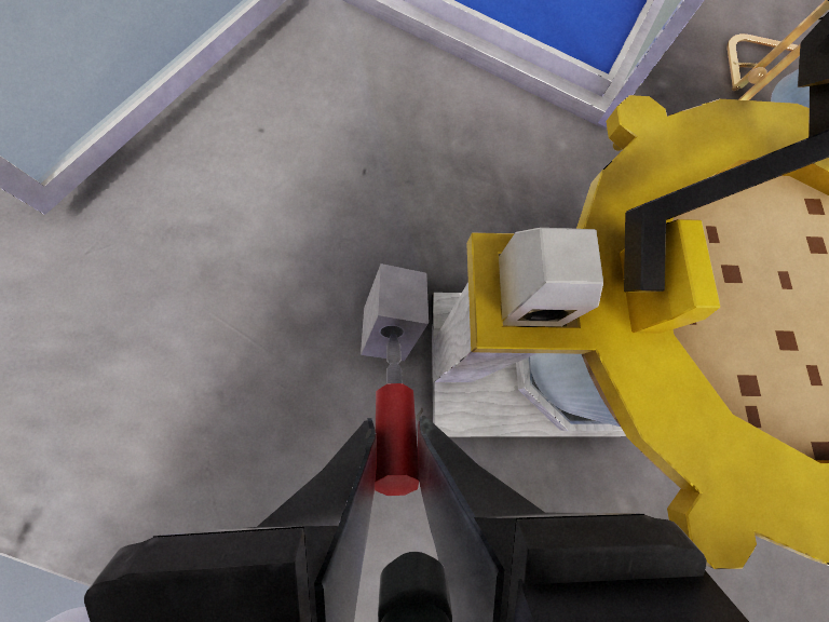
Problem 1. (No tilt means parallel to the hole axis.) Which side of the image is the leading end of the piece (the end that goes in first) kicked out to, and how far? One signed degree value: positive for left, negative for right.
2°
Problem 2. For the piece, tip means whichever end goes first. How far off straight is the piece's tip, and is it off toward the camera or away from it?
14°, away from the camera
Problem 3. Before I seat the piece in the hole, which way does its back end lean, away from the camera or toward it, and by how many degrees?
Toward the camera, by 14 degrees.
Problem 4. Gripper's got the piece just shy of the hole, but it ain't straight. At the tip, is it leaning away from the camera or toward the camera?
Away
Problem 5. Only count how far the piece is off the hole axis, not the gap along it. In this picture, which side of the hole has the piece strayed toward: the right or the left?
It has strayed toward the right.
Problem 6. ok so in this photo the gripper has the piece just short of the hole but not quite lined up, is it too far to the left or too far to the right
too far to the right
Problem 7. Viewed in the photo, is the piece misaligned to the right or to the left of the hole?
Right
